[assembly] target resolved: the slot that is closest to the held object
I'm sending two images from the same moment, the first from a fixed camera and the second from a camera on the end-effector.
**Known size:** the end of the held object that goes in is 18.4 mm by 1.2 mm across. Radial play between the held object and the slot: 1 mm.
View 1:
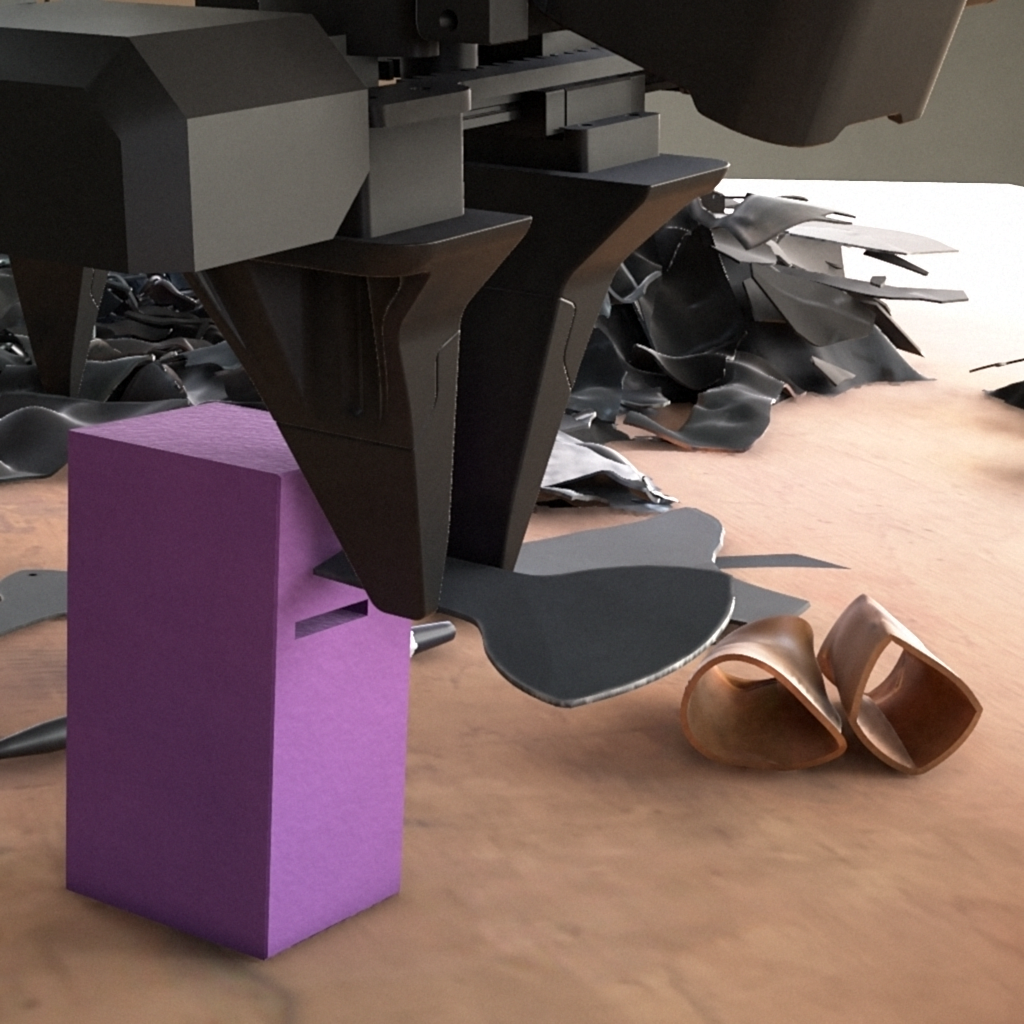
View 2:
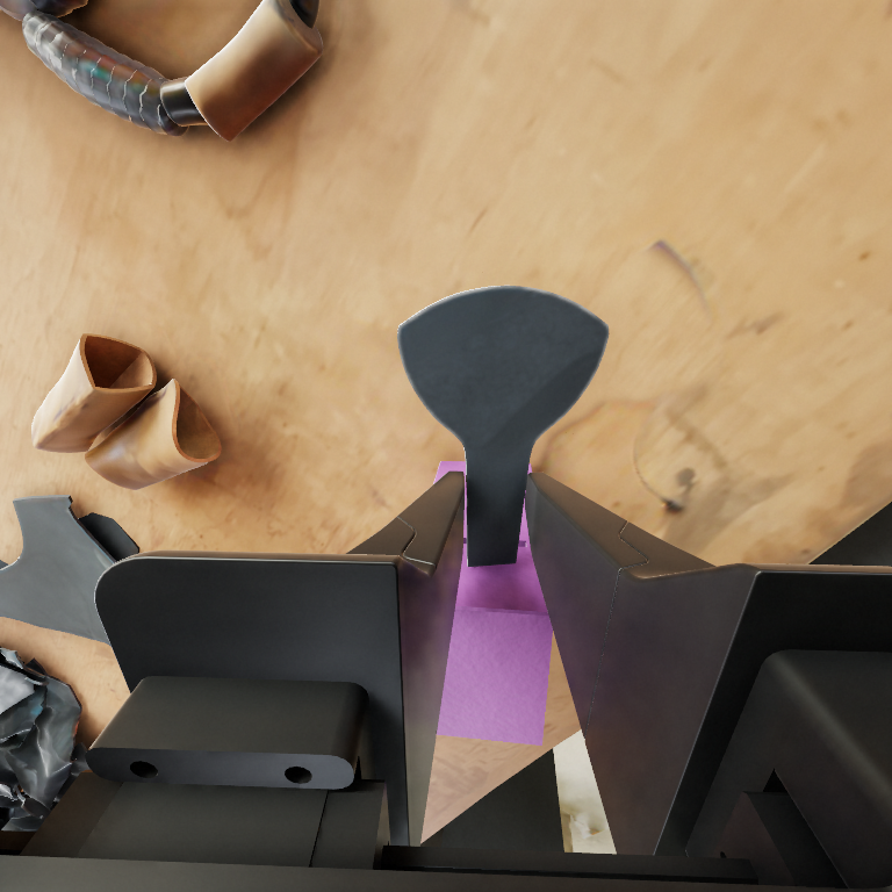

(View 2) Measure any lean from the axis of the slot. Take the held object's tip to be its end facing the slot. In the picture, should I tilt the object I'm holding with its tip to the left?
No

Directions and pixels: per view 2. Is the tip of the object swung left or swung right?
It's swung left.

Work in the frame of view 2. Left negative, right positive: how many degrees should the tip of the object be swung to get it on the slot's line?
2°

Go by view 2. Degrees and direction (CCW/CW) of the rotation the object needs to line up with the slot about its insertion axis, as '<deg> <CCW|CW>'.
13 CW

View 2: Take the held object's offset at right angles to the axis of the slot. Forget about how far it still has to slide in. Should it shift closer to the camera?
No

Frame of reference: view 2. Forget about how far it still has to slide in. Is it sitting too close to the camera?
Yes

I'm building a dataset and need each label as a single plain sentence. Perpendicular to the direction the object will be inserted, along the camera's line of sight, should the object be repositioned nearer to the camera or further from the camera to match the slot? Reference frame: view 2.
It should be repositioned further from the camera.

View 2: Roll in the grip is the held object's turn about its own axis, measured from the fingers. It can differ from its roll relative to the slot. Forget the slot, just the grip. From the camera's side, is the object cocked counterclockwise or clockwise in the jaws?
counterclockwise

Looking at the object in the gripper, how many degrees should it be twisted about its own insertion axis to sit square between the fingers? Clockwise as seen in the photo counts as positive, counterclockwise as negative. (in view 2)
8°

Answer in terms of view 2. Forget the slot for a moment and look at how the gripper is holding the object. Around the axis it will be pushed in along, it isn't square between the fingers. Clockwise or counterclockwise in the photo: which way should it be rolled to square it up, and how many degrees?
clockwise, 8 degrees
